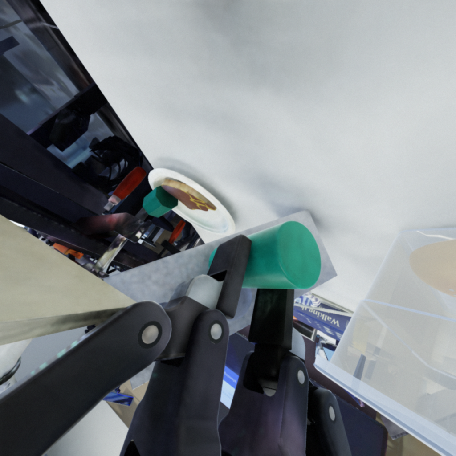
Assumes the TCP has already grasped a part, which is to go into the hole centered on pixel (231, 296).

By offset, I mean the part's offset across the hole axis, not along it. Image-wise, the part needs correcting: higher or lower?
Lower

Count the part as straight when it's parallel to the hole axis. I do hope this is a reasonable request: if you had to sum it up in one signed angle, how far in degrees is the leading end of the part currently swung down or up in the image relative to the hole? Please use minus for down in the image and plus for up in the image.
-7°

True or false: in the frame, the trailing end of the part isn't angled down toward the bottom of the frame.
True

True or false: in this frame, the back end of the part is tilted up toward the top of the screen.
True

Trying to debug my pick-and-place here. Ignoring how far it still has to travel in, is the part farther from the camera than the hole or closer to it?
Closer

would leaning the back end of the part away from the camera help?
no

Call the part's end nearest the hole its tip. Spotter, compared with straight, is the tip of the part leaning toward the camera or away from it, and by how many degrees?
Toward the camera, 15°

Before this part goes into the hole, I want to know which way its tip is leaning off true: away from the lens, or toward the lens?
Toward the lens
